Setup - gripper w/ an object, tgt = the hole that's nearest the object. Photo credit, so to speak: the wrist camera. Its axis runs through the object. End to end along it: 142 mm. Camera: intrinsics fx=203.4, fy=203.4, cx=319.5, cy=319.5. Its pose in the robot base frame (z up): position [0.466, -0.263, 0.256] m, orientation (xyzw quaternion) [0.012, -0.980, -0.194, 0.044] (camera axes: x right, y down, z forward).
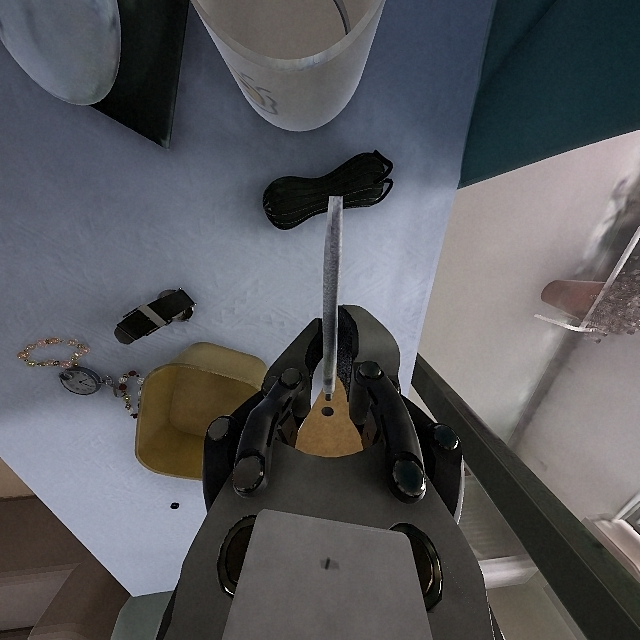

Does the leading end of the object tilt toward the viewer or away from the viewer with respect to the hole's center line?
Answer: away
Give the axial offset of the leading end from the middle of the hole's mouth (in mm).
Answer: 18.6
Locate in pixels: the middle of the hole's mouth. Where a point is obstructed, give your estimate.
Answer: (327,411)
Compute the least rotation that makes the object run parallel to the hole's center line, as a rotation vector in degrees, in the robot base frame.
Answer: [9, 0, -3]
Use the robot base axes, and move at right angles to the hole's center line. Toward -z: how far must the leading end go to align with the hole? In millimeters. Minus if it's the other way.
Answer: +3.7
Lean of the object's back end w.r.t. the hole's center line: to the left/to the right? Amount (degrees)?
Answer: 1° left
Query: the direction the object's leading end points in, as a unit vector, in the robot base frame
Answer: [-0.05, 0.99, -0.16]
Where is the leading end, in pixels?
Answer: (328,398)
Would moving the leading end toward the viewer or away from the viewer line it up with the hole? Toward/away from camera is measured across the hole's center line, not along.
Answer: away
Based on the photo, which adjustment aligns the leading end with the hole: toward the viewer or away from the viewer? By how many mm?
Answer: 3.8 mm away
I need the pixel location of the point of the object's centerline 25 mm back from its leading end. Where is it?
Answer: (329,376)
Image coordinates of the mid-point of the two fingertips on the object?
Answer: (330,320)
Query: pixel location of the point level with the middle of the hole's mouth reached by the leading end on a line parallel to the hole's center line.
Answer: (327,414)
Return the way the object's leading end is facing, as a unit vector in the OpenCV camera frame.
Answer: [0.00, 0.85, 0.52]
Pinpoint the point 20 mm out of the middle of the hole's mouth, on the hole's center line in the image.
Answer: (328,393)
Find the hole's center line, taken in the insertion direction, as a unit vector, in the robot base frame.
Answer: [0.00, 1.00, 0.00]
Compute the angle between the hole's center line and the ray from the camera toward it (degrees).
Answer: 44
